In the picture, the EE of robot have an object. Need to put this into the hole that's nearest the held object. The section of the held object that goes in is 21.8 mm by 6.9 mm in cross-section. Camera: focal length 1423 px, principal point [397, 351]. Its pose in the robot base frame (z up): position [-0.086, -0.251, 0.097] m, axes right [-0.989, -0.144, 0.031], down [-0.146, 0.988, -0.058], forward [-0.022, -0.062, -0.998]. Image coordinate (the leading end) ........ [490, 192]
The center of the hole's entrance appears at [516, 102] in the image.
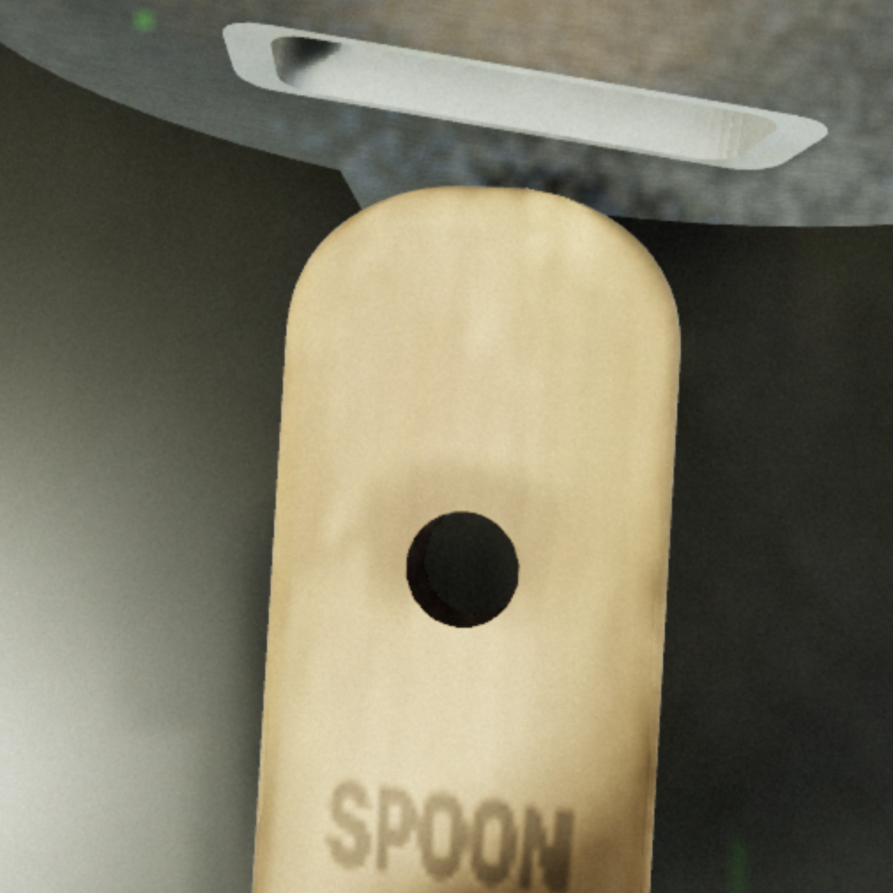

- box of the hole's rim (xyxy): [267, 30, 790, 164]
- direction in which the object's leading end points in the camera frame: [0.06, -1.00, 0.05]
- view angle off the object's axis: 80°
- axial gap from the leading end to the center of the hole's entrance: 4.3 mm
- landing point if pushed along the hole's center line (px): [503, 117]
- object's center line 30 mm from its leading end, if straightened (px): [405, 722]
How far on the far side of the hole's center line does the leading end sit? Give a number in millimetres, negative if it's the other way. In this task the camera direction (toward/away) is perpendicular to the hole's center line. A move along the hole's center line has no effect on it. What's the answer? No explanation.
4.0
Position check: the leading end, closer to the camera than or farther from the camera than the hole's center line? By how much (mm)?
farther, 4.0 mm
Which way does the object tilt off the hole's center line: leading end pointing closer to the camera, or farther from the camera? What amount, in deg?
closer, 1°
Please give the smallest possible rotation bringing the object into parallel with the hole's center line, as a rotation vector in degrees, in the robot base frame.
[0, 0, -6]
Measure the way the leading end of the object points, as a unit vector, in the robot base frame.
[0.08, -1.00, 0.01]
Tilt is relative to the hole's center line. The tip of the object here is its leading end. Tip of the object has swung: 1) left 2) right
1
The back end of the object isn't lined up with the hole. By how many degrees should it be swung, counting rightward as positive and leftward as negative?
-6°
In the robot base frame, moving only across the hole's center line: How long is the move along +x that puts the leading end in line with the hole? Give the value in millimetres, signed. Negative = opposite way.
-0.3
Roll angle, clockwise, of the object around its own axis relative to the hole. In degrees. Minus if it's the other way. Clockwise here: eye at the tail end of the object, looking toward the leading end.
-12
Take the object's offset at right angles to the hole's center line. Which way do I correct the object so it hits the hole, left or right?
right
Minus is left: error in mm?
-0.6 mm
